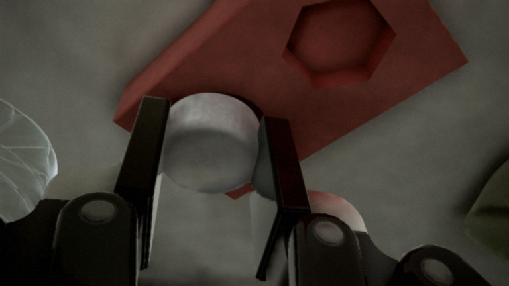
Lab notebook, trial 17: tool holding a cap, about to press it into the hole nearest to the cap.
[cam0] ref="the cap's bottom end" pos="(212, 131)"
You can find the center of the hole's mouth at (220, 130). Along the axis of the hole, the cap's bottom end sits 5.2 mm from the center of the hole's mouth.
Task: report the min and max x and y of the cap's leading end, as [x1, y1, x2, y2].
[163, 92, 260, 163]

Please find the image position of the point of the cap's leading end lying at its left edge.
(163, 125)

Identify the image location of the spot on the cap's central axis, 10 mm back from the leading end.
(209, 156)

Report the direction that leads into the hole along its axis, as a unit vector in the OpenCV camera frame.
[0.00, -0.70, 0.71]

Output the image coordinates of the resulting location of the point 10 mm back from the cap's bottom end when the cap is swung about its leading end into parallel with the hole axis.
(209, 156)

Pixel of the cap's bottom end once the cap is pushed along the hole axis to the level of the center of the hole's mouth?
(213, 118)

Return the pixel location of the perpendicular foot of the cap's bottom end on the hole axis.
(219, 142)

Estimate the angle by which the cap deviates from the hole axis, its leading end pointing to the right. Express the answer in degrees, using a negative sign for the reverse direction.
0

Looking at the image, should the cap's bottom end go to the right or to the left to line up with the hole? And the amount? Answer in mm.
right, 2.4 mm

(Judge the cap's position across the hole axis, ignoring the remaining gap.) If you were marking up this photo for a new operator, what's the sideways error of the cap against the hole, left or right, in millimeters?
Left, 2.4 mm

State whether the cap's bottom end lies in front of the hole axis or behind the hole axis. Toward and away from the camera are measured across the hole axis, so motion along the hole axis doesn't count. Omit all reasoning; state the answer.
in front

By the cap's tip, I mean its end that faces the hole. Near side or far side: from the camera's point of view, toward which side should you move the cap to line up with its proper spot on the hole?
Far side
